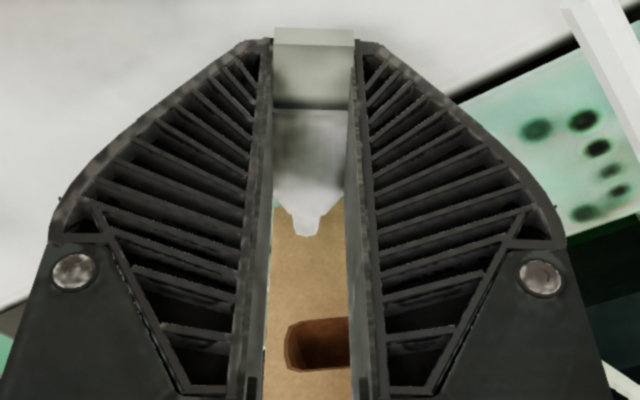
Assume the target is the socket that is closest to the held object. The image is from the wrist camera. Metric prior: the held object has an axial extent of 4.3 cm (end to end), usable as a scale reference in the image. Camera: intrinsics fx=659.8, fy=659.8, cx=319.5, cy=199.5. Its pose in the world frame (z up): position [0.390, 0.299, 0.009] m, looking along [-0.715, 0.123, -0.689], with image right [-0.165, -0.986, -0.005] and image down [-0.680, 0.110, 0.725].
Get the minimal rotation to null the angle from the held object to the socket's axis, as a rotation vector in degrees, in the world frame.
[0, 0, 12]

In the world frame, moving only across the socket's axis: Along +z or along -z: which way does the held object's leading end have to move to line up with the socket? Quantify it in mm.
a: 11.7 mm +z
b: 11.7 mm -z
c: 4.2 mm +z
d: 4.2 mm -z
a
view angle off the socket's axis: 32.3°
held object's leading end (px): (305, 227)
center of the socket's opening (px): (332, 342)

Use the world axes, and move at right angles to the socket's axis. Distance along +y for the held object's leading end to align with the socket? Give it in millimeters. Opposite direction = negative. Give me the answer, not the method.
-1.5
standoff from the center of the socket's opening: 24.0 mm

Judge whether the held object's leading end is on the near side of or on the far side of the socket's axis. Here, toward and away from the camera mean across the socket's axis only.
far side
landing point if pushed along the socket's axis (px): (325, 297)

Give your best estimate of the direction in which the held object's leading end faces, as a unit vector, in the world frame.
[-0.98, 0.21, 0.01]

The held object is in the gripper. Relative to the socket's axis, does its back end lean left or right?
right

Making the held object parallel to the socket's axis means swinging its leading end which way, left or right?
right
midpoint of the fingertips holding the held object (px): (310, 100)
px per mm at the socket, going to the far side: 4.1
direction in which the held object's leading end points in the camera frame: [-0.04, 0.69, 0.72]

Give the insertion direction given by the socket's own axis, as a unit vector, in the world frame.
[-1.00, 0.00, 0.00]
